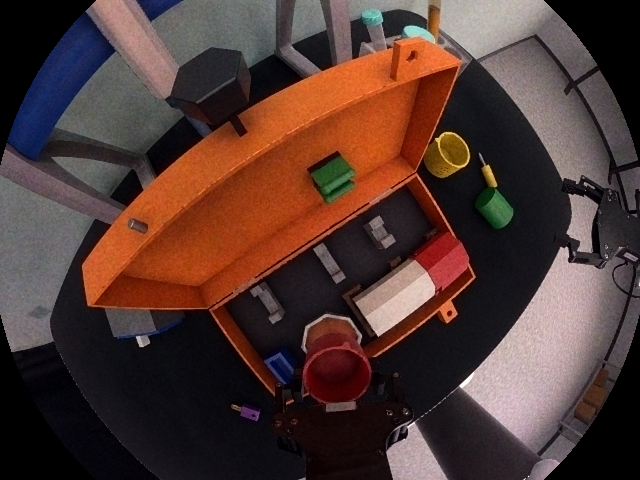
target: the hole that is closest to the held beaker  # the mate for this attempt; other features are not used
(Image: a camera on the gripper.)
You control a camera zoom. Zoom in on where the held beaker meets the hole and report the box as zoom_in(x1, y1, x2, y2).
zoom_in(280, 290, 400, 410)
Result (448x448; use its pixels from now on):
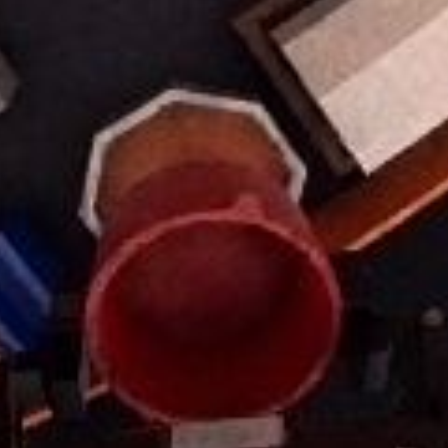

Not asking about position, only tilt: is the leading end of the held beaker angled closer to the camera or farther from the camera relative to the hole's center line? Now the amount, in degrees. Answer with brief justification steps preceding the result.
Leading end at (205, 257)
30 mm back along its center line: (211, 304)
If it were straight, that would be at (214, 315)
The difference has a component of 10.8 px closer to the camera
At about 3.52 px/mm, that's 10.8 / 3.52 = 3.1 mm
Its tail end leans asin(3.1 / 30) = 6° that way, so its leading end points farther from the camera
=> farther, 6 degrees

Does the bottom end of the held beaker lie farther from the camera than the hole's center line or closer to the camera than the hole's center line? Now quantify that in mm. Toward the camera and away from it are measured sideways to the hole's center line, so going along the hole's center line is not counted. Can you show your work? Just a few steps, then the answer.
Leading end at (205, 257), hole at (193, 195)
Gap along the axis ≈ 41.7 mm
Pushed straight in, it lands at (195, 196)
Its miss has a component of 1.6 px farther from the camera
Scale that way ≈ 2.88 px/mm
Offset = 1.6 / 2.88 = 0.6 mm
=> farther, 0.6 mm
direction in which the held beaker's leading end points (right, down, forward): [0.02, 0.14, 0.99]
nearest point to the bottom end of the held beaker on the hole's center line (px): (202, 256)
